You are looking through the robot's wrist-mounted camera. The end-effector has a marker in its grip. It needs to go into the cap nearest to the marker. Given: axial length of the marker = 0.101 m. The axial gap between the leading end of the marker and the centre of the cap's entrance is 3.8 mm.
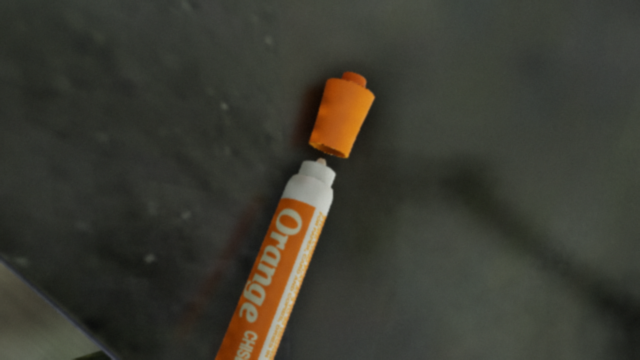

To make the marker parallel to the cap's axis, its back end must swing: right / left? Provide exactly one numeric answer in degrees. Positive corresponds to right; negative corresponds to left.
0.9

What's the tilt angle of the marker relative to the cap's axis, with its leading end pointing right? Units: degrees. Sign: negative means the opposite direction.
0.9

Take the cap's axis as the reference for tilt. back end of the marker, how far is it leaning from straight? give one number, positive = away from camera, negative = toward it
-12.1°

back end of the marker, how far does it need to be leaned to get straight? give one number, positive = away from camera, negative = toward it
+12.1°
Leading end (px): [322, 158]
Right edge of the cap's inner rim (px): [346, 156]
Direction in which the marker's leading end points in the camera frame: [0.34, -0.89, 0.31]
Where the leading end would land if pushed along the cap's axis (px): [326, 148]
